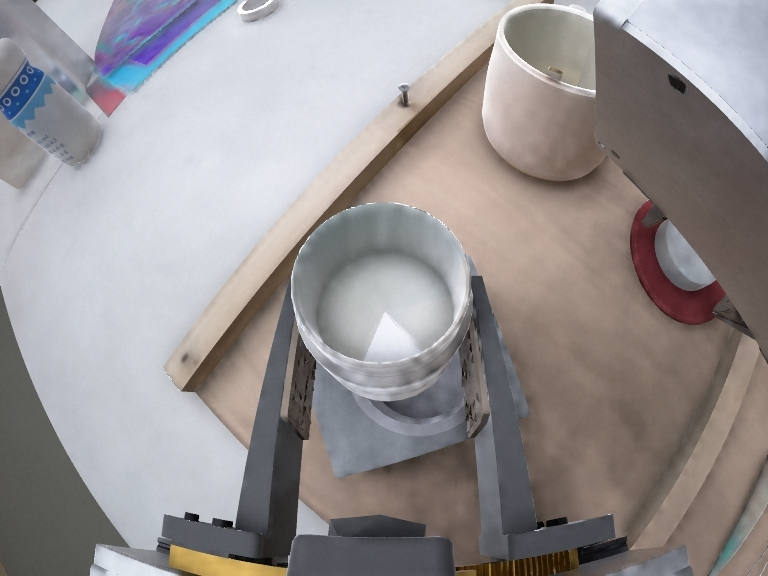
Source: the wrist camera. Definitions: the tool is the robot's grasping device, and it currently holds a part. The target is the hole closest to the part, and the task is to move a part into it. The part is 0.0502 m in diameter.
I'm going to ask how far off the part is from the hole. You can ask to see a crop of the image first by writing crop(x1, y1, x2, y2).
crop(190, 220, 480, 510)
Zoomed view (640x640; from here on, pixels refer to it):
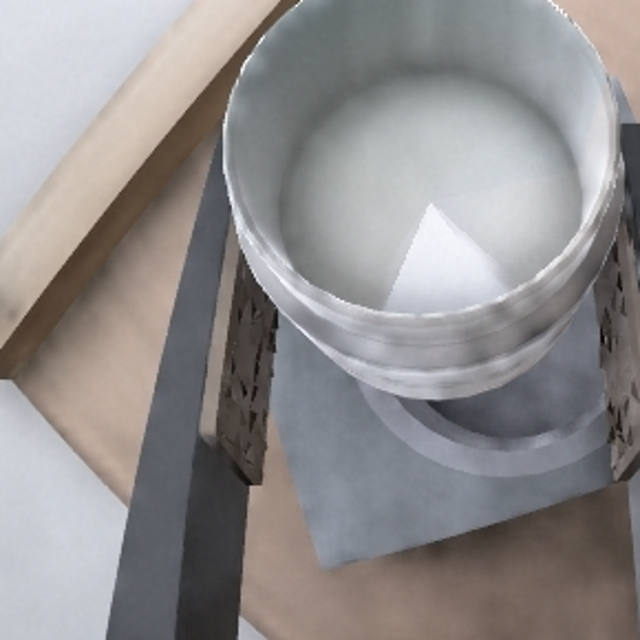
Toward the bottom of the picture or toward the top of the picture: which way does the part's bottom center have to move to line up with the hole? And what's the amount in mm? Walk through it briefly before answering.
Bottom at (437, 251), hole at (505, 311)
Gap along the axis ≈ 18.6 mm
Pushed straight in, it lands at (449, 266)
Its miss has a component of 46.5 px toward the top of the picture
Scale that way ≈ 5.25 px/mm
Offset = 46.5 / 5.25 = 8.9 mm
Answer: 8.9 mm down
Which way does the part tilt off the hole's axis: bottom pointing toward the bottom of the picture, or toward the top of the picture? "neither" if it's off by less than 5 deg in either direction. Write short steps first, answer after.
Bottom at (437, 251)
50 mm back along its center line: (418, 124)
If it were straight, that would be at (379, 184)
The difference has a component of 59.8 px toward the top of the picture
At about 8.77 px/mm, that's 59.8 / 8.77 = 6.8 mm
Its top leans asin(6.8 / 50) = 8° that way, so its bottom points toward the bottom of the picture
Answer: down
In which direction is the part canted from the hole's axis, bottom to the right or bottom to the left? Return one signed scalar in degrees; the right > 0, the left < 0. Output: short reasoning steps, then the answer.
Bottom at (437, 251)
50 mm back along its center line: (418, 124)
If it were straight, that would be at (379, 184)
The difference has a component of 37.4 px to the right
At about 8.98 px/mm, that's 37.4 / 8.98 = 4.2 mm
Its top leans asin(4.2 / 50) = 5° that way, so its bottom points to the left
Answer: -5
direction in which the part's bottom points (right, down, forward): [0.05, 0.40, 0.92]
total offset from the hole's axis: 13.7 mm
